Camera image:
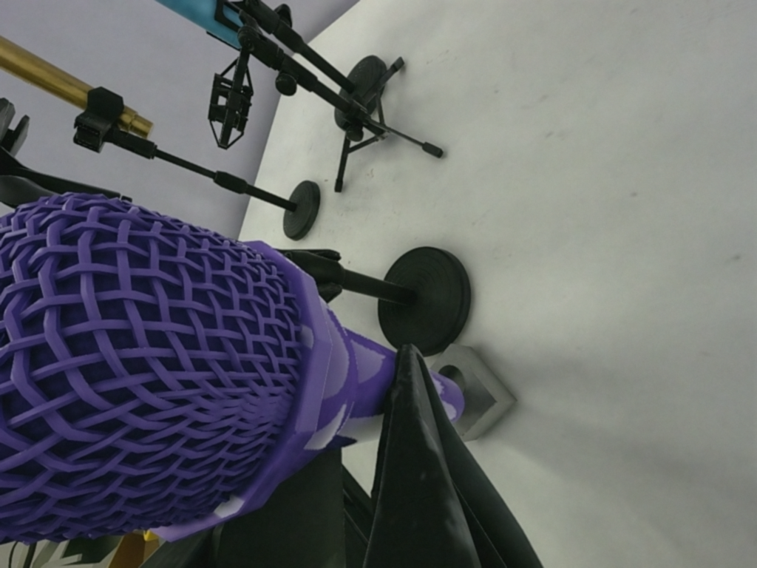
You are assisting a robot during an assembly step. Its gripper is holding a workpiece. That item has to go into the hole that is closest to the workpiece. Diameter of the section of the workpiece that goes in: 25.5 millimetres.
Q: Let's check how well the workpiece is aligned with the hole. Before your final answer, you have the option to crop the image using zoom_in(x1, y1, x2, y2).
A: zoom_in(380, 330, 520, 470)
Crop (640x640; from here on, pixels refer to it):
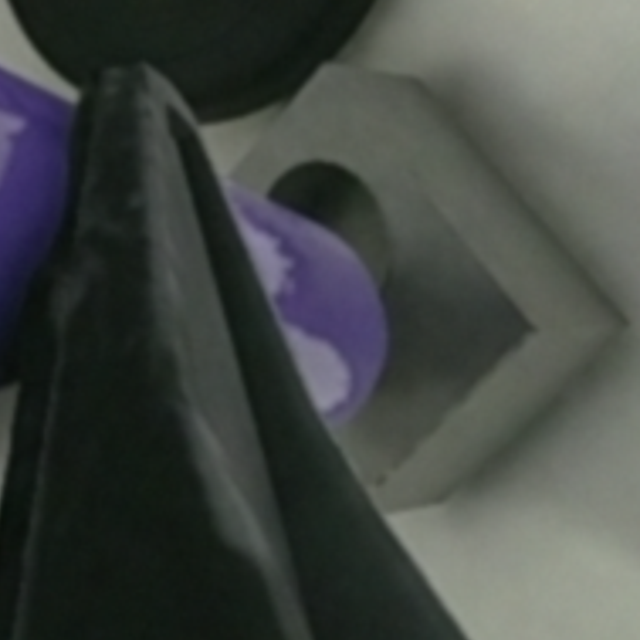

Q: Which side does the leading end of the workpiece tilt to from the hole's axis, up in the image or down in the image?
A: down

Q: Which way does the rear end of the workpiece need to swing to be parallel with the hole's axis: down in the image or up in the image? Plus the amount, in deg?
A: down, 3.3°

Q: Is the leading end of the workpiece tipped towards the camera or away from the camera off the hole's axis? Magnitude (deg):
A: away, 23.3°

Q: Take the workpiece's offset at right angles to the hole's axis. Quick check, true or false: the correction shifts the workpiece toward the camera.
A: False

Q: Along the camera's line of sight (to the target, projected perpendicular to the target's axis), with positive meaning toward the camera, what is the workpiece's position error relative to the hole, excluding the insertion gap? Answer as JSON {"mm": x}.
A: {"mm": 4.7}

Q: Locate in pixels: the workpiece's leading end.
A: [307, 329]

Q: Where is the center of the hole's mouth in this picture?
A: [320, 241]

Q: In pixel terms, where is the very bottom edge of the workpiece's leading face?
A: [313, 416]

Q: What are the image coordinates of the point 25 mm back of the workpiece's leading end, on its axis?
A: [269, 324]

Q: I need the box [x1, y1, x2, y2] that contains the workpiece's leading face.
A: [229, 246, 388, 416]

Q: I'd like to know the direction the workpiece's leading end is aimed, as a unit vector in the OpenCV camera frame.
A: [0.40, 0.35, 0.85]

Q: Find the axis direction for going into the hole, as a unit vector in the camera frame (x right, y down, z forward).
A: [0.73, 0.21, 0.65]

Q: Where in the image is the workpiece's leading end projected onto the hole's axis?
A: [276, 240]

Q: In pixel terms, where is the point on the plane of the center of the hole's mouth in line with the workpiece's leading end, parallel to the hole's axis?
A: [351, 327]

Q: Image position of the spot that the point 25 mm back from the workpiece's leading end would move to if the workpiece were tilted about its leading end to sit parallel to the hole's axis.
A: [207, 334]
